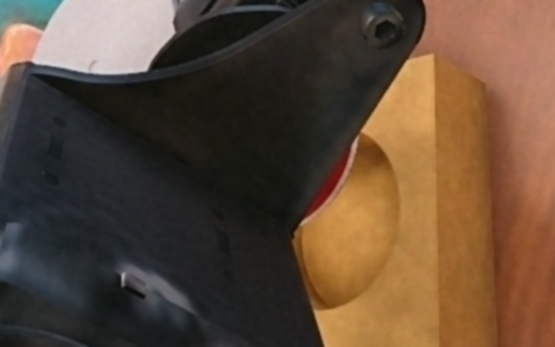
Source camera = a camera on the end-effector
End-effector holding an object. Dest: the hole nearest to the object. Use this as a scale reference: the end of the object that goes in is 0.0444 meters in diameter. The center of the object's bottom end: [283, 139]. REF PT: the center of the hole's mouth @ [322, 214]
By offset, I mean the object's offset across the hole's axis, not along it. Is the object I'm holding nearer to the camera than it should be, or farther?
It's nearer than it should be.

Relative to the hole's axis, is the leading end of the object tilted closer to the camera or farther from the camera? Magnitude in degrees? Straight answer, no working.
4.7° farther

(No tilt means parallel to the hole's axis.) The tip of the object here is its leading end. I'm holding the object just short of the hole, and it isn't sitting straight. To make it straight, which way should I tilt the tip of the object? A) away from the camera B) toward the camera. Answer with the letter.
B

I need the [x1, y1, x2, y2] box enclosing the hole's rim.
[256, 125, 399, 310]

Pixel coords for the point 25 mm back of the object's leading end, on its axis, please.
[214, 113]

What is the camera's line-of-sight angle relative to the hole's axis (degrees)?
41.2

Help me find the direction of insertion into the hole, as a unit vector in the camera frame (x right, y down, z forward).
[0.72, 0.34, 0.61]

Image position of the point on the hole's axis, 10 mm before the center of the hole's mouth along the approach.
[298, 206]

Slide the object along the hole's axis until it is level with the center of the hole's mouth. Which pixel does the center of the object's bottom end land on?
[363, 171]
